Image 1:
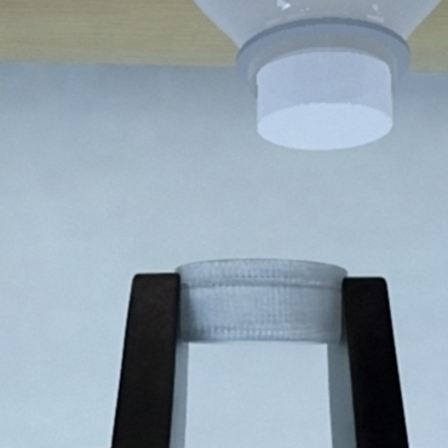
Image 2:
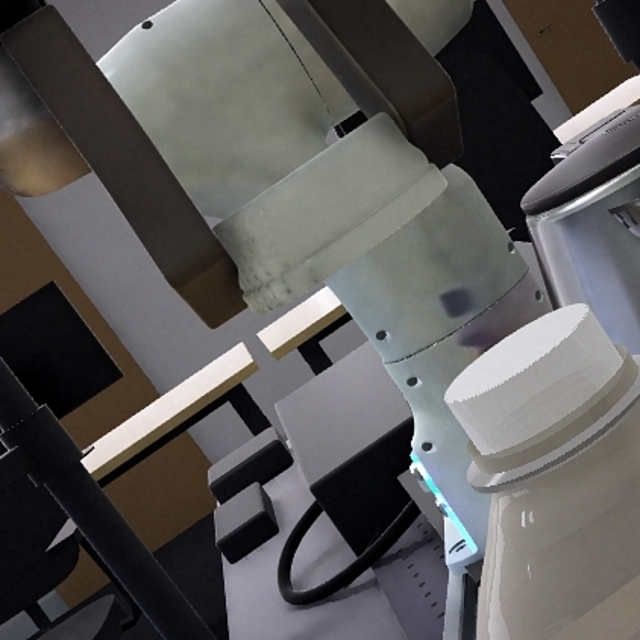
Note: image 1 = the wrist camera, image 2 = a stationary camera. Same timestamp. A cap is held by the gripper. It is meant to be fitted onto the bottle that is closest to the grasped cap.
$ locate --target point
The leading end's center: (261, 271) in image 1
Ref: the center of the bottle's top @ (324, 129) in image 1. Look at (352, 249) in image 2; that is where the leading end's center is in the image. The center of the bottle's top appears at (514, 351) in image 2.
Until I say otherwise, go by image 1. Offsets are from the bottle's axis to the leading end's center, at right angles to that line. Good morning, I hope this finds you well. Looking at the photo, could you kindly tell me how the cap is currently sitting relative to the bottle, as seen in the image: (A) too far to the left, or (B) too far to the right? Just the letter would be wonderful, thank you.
A
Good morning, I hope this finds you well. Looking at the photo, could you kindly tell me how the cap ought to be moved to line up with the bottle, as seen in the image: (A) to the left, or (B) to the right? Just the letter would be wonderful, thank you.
B
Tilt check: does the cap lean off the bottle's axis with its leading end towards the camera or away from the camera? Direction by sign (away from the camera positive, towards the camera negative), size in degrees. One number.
-1
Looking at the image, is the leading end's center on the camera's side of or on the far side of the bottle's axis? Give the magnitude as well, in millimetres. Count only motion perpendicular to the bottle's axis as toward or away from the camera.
3.9 mm to the far side
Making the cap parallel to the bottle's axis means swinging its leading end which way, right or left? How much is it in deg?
1° left
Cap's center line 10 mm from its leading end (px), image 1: (260, 333)
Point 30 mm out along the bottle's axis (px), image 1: (329, 312)
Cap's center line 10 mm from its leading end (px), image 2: (304, 180)
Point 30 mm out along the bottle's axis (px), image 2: (384, 154)
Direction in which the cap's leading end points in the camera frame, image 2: [0.55, 0.80, 0.22]
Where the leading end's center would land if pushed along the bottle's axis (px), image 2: (456, 401)
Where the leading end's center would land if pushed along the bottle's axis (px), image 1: (260, 138)
